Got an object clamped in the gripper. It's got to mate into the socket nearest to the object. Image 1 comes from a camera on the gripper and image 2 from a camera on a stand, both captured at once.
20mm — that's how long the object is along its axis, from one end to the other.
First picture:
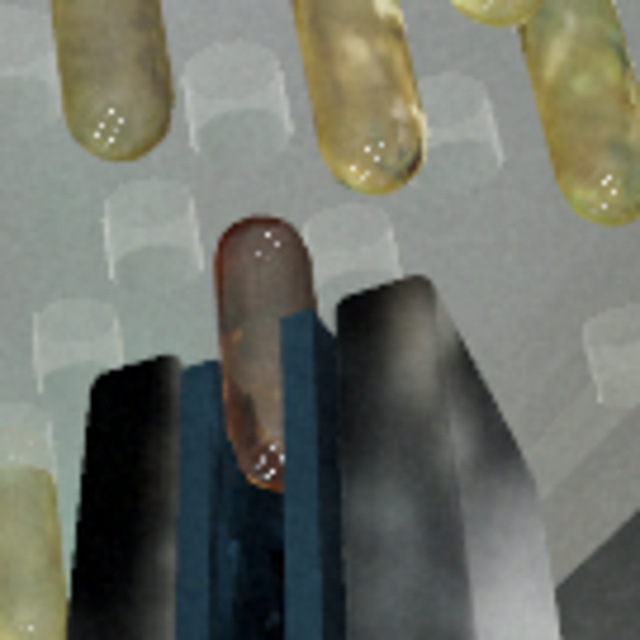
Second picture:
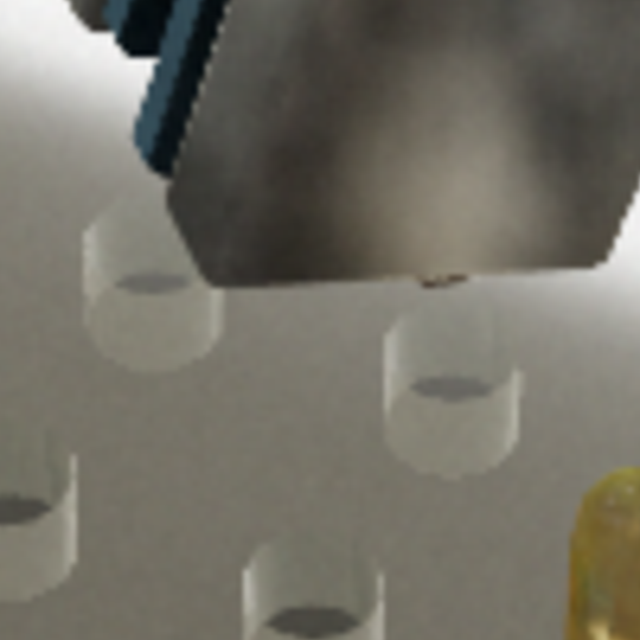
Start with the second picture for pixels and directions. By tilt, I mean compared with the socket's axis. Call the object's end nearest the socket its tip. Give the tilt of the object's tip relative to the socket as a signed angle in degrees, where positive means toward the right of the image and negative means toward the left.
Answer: -8°

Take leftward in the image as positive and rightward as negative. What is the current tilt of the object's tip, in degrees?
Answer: 8°

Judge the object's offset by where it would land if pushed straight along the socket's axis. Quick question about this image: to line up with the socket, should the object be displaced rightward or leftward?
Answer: It should be displaced rightward.
